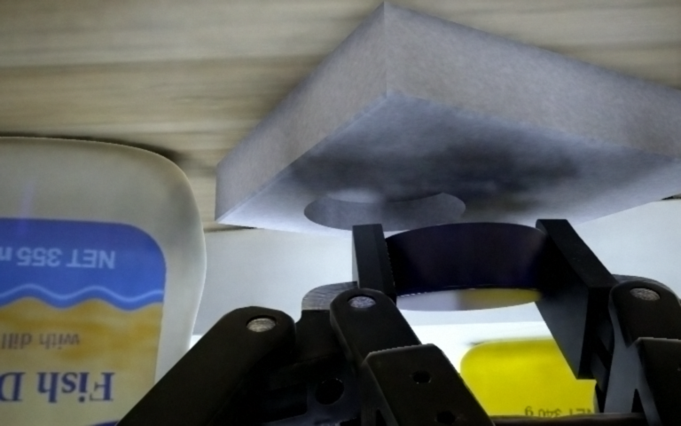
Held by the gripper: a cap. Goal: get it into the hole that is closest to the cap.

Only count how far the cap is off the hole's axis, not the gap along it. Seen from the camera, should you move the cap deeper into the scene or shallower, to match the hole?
Deeper

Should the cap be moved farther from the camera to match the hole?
Yes

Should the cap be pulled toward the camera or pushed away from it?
pushed

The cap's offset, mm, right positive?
18.4 mm
